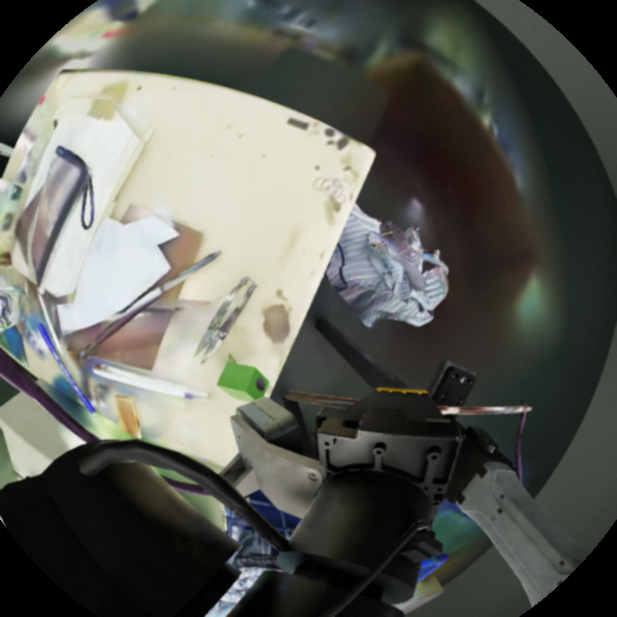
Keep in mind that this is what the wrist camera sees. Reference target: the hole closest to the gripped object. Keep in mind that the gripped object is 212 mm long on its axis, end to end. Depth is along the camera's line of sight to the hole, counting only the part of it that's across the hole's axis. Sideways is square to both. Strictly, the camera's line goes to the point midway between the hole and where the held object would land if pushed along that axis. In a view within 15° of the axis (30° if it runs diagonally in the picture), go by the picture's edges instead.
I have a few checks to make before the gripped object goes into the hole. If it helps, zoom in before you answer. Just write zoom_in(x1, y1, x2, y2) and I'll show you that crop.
zoom_in(250, 340, 350, 440)
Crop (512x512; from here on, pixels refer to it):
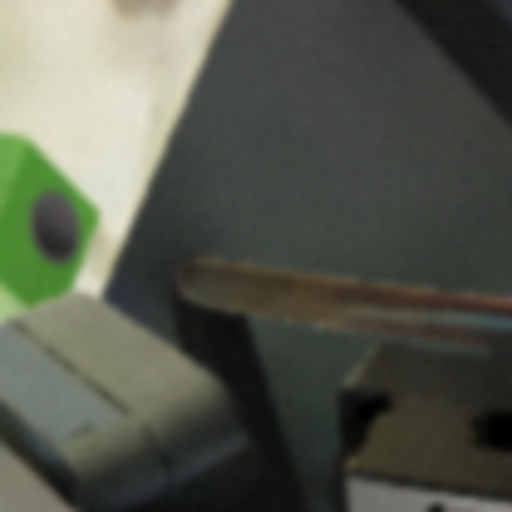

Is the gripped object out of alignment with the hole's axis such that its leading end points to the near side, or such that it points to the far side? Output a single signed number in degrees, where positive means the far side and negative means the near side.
1

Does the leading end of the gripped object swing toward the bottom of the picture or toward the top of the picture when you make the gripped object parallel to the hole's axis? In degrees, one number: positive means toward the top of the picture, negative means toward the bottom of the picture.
0

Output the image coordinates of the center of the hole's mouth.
[56, 228]

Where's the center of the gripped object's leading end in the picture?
[187, 280]

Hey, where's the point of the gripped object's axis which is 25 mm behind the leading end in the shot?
[315, 300]

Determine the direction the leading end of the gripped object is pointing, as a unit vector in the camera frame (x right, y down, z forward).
[-0.91, 0.00, 0.42]

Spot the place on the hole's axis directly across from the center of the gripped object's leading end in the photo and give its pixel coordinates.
[187, 250]

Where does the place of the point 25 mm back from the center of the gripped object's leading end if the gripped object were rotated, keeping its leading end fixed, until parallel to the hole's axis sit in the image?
[315, 300]

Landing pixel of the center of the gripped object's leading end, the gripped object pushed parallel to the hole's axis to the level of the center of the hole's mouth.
[56, 256]
